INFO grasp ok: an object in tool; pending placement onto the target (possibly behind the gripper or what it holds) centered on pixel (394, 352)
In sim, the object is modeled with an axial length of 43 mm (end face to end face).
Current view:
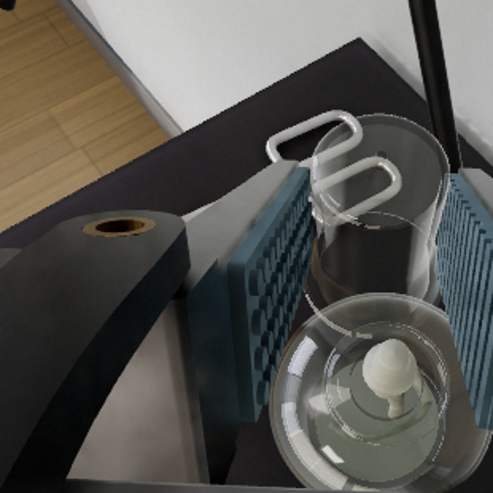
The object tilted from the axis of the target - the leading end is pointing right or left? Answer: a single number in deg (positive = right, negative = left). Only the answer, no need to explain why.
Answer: +1
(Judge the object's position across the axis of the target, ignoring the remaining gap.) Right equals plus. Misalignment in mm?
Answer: -9.0 mm
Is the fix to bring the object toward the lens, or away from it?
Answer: Toward the lens, 7.2 mm.
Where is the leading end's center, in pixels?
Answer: (373, 274)
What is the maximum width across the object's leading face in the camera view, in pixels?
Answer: 143 px
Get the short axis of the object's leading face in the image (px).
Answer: 127 px
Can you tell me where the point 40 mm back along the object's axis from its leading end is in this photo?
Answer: (380, 166)
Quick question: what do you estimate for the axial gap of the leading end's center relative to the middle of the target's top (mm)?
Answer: 35.2 mm
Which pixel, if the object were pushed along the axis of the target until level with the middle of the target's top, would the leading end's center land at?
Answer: (368, 325)
